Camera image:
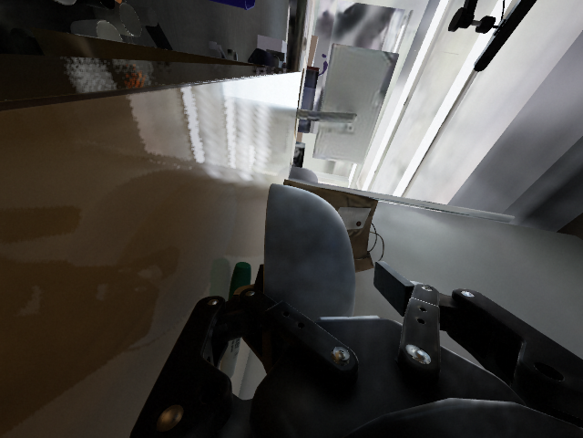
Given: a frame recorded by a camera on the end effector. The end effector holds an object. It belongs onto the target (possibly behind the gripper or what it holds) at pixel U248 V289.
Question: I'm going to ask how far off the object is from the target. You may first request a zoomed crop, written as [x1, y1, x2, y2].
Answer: [140, 90, 430, 380]
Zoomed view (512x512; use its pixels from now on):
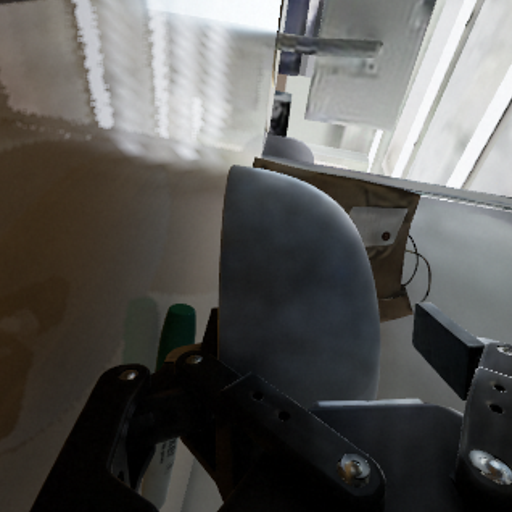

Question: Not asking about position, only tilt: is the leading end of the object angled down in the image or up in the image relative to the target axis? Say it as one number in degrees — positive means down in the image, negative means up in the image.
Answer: 11

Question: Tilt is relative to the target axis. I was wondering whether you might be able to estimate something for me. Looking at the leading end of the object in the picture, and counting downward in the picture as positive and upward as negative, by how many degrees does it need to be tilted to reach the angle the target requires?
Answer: -11°

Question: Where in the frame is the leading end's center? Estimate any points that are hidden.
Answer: (235, 316)

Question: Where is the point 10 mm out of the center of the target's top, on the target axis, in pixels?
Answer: (208, 356)

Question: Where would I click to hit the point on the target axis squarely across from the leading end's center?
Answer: (227, 359)

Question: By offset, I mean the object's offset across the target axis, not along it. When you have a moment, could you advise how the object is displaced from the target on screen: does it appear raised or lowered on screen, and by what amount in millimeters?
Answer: Raised, 24.3 mm

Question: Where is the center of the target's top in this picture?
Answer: (191, 353)

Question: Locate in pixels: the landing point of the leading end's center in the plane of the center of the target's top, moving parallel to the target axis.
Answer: (200, 309)

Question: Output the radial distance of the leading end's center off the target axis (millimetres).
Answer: 25.0 mm
